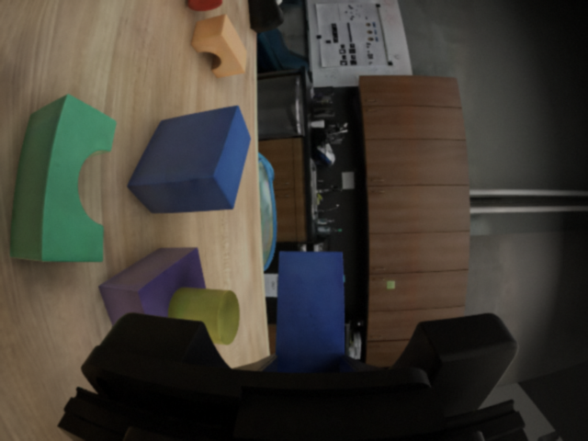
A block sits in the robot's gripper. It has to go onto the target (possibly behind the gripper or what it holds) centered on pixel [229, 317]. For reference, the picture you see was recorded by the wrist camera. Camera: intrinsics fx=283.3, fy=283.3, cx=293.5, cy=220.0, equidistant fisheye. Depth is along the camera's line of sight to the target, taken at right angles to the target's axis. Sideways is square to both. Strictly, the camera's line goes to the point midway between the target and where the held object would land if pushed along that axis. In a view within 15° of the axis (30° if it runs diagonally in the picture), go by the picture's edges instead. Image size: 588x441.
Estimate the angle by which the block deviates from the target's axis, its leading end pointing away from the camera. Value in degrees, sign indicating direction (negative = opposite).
-8
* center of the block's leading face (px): (282, 320)
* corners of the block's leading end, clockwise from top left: (278, 249), (287, 277), (285, 369), (274, 387)
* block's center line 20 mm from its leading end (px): (312, 321)
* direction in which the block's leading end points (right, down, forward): [-1.00, 0.00, 0.05]
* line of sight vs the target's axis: 67°
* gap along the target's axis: 35.8 mm
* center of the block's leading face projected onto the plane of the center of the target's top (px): (232, 317)
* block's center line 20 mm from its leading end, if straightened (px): (312, 321)
